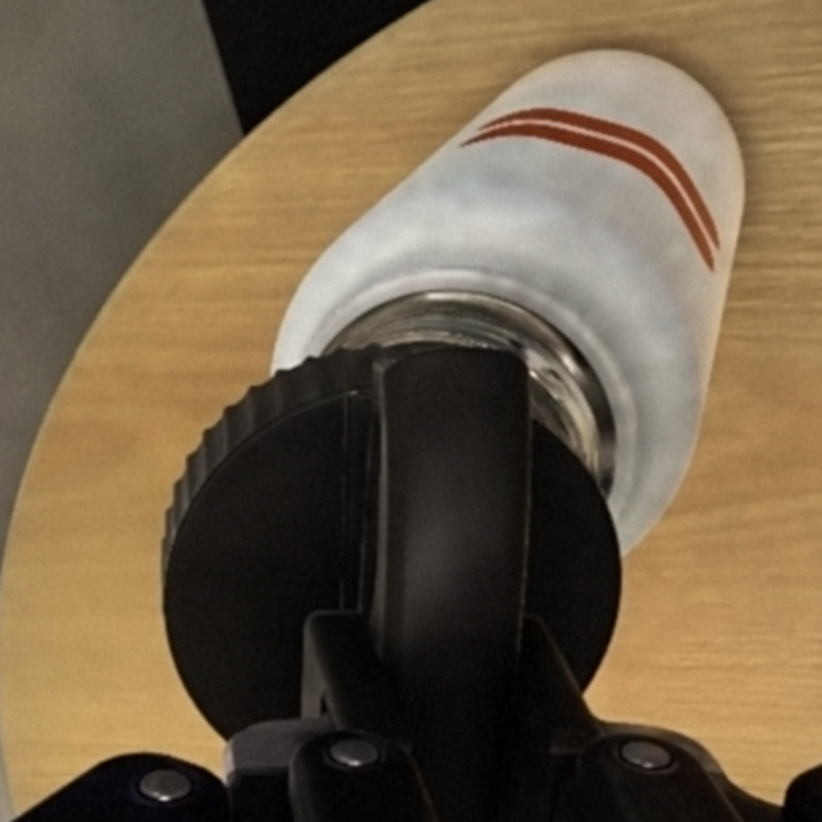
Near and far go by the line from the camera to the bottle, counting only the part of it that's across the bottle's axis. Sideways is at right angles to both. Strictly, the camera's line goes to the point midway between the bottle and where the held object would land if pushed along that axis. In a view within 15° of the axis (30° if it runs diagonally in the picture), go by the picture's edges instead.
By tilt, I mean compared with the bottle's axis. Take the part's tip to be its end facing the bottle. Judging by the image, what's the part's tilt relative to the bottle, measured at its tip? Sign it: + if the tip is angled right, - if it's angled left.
-18°
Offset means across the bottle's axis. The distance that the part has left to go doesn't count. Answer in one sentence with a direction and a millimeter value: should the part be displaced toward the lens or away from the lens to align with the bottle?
It should be displaced 5.3 mm away from the lens.
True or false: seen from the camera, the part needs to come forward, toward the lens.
False
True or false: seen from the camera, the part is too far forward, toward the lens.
True
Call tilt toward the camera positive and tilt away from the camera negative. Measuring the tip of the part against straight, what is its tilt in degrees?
-14°
